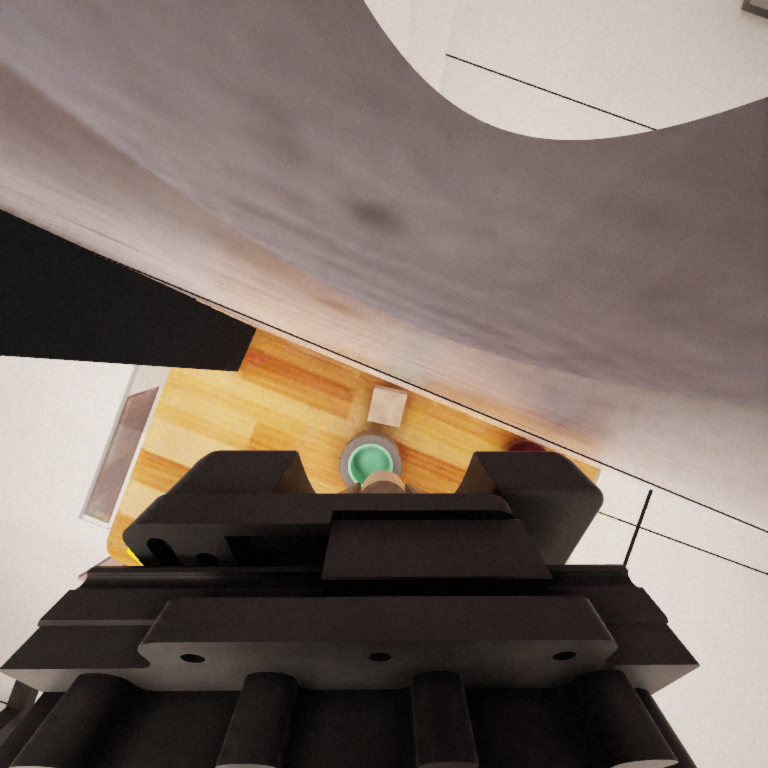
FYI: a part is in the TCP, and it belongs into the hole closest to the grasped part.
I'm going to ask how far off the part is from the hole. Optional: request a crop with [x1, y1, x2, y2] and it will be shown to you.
[330, 440, 440, 550]
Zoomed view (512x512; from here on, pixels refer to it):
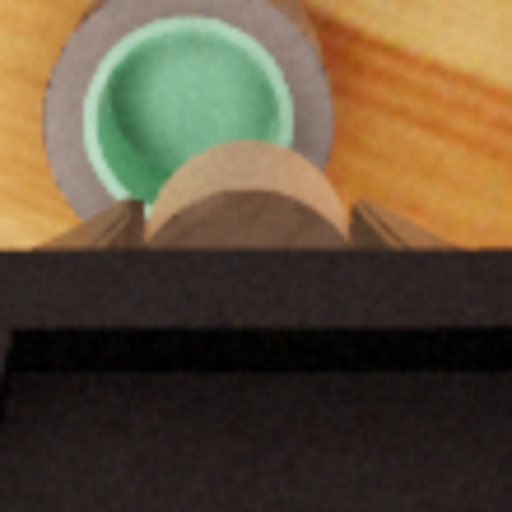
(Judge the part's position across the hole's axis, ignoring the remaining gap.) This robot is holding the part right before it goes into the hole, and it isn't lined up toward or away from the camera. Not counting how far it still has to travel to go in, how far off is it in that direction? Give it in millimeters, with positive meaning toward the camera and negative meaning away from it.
-6.8 mm
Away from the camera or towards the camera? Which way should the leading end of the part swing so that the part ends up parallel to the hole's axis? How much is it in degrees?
towards, 9°
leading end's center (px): (247, 247)
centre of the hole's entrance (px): (188, 121)
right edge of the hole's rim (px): (279, 129)
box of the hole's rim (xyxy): [96, 29, 280, 214]
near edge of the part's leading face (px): (256, 140)
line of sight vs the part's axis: 16°
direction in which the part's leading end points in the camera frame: [0.00, 0.16, 0.99]
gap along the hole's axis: 30.9 mm
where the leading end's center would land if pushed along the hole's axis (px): (248, 165)
